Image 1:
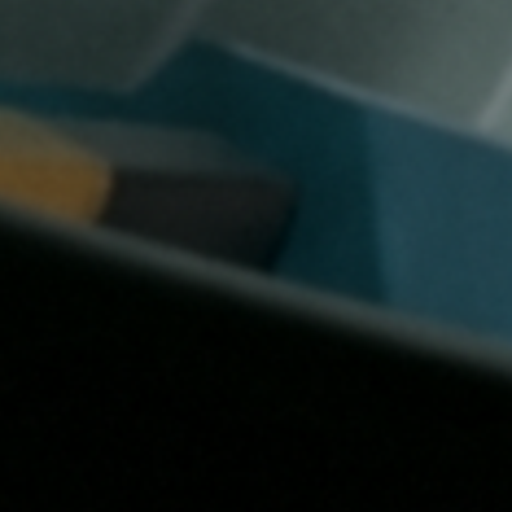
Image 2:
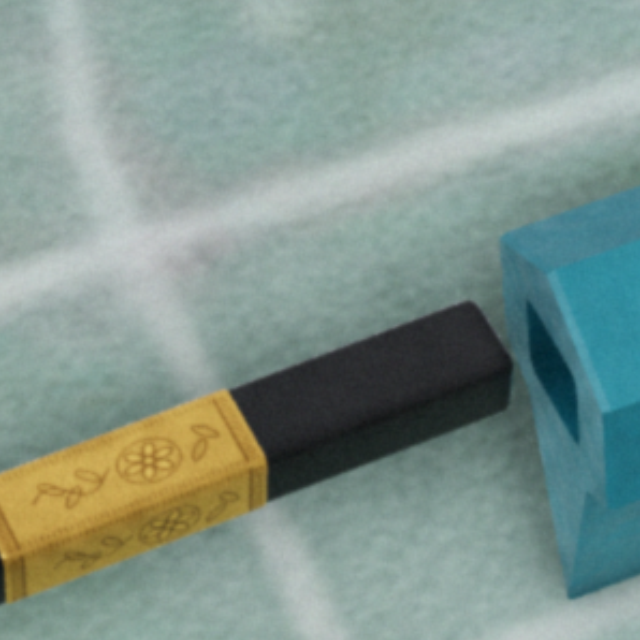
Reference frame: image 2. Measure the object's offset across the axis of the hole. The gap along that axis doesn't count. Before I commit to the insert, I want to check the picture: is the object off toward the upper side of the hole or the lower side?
It's off toward the upper side in the picture.

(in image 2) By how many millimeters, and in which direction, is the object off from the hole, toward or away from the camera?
1 mm toward the camera

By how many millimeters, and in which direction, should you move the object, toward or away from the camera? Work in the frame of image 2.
1 mm away from the camera

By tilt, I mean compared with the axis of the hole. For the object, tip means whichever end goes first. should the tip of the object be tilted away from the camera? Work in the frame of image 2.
no
